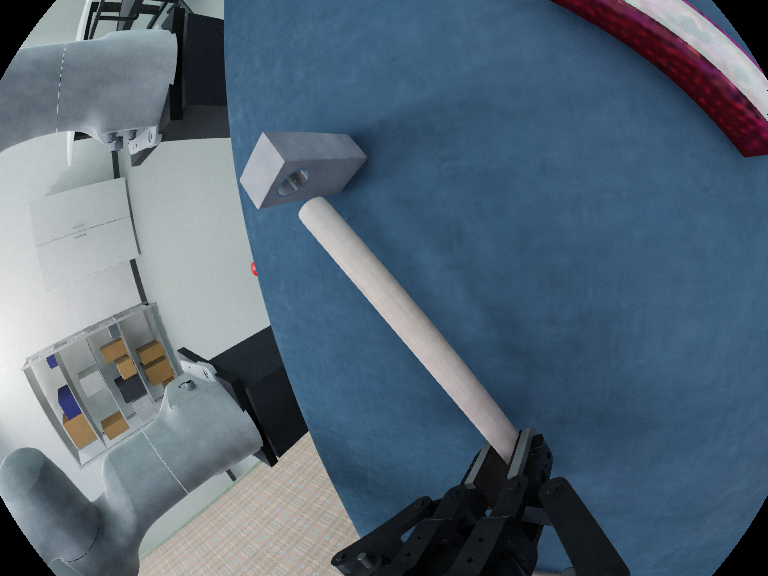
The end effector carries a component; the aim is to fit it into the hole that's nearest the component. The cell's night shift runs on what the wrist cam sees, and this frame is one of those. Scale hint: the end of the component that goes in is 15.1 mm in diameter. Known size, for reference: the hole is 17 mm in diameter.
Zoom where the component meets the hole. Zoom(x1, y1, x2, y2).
zoom(220, 140, 410, 330)
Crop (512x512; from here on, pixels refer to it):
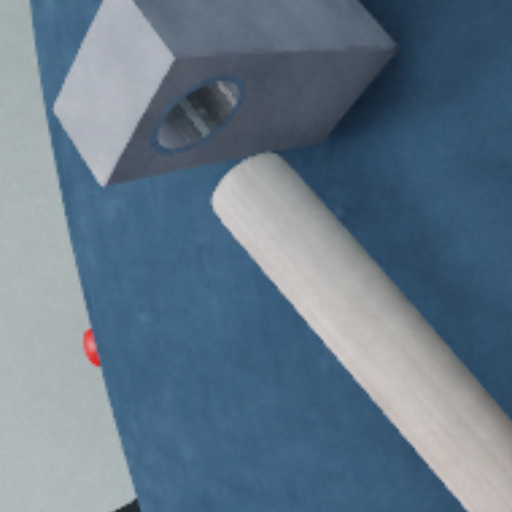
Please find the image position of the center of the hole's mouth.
(198, 115)
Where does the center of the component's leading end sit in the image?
(240, 176)
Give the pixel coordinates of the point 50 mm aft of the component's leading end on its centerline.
(428, 404)
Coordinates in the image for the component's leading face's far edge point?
(248, 186)
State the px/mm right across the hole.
5.6
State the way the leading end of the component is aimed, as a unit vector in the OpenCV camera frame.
[-0.64, -0.77, -0.02]
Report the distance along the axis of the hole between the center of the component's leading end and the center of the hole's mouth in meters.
0.0156 m
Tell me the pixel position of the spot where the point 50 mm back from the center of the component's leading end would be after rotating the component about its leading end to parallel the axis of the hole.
(416, 413)
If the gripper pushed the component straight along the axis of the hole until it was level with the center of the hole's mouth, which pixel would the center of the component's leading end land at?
(194, 112)
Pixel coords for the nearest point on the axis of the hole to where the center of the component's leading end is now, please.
(244, 178)
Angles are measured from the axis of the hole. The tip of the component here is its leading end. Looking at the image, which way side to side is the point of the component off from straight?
Left
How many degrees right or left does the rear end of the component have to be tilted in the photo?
3° left.
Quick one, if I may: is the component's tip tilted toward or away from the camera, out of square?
Toward
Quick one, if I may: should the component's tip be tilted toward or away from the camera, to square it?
Away
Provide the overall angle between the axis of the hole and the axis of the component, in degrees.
4°
